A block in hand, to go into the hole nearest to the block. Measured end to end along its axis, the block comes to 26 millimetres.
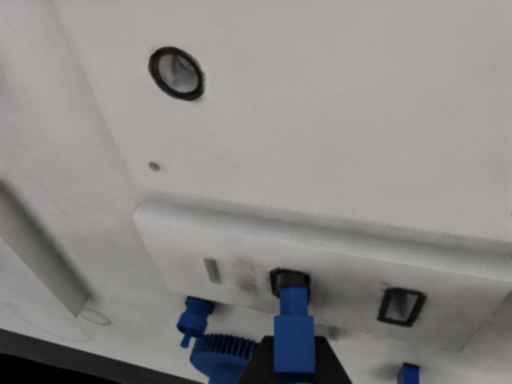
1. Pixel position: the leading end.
(293, 292)

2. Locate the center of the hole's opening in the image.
(290, 286)

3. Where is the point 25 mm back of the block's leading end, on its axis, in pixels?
(294, 372)

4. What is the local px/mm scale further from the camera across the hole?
1.4

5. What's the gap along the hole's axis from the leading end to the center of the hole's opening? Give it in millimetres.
3.1 mm

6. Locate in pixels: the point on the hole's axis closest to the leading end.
(288, 294)

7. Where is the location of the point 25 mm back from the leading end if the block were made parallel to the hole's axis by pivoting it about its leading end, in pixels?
(277, 366)

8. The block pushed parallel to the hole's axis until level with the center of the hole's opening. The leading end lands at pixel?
(295, 284)

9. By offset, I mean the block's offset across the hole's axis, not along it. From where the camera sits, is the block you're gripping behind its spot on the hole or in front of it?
In front

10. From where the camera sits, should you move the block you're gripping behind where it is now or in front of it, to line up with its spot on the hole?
Behind

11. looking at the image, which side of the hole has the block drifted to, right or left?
right

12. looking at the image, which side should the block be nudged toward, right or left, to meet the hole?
left

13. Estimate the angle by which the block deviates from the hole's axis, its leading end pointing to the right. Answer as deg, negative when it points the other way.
-13

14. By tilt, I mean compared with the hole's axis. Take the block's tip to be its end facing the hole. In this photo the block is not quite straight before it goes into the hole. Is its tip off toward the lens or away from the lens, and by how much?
Toward the lens, 8°

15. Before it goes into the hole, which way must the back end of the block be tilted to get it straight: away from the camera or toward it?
The back end must be tilted 8° toward the camera.
